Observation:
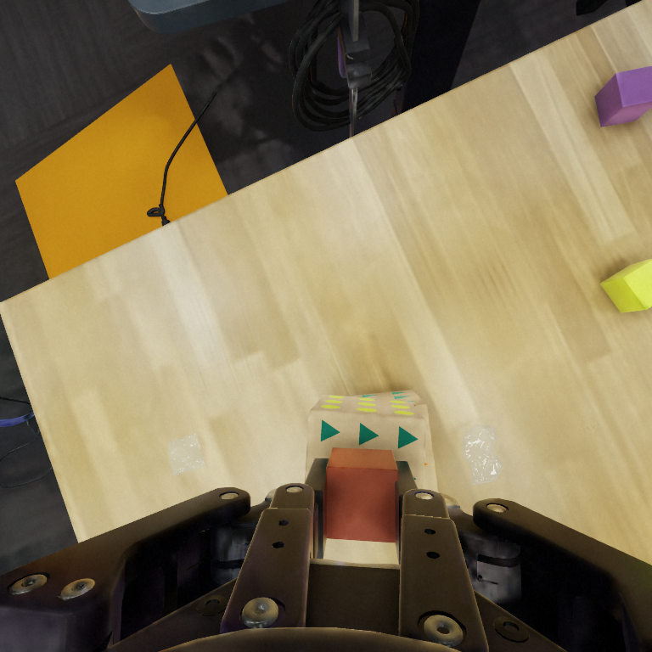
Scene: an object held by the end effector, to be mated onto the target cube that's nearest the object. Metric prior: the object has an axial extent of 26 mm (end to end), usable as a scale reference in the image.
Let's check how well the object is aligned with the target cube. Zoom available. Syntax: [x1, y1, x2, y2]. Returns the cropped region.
[200, 360, 460, 620]
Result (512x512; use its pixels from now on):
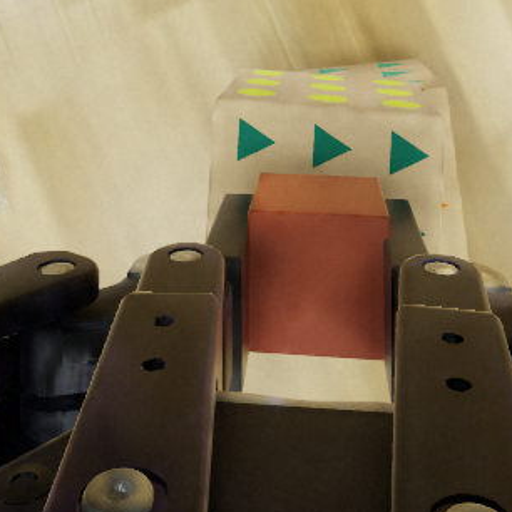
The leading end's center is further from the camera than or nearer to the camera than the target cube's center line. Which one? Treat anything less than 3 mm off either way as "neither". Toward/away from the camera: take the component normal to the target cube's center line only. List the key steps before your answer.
Leading end at (317, 233), target cube at (321, 224)
Gap along the axis ≈ 12.7 mm
Pushed straight on, it lands at (318, 213)
Its miss has a component of 10.6 px nearer to the camera
Scale that way ≈ 4.44 px/mm
Offset = 10.6 / 4.44 = 2.4 mm
Answer: neither
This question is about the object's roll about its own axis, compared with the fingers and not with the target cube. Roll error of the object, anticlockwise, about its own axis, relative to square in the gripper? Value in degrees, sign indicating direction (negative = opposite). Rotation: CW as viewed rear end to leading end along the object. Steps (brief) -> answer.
Across its leading end, its midline runs from (258, 230) to (378, 236)
Square in the fingers, that would run from (258, 231) to (378, 236)
So it's rolled about 0°
Answer: 0
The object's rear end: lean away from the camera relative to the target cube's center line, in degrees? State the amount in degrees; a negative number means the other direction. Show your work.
Leading end at (317, 233)
20 mm back along its center line: (317, 272)
If it were straight, that would be at (316, 272)
The difference has a component of 0.4 px nearer to the camera
At about 5.52 px/mm, that's 0.4 / 5.52 = 0.1 mm
Its rear end leans asin(0.1 / 20) = 0° that way
Answer: 0
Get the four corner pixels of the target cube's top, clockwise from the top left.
(214, 98), (446, 117), (434, 357), (199, 329)
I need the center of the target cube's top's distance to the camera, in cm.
18.1 cm
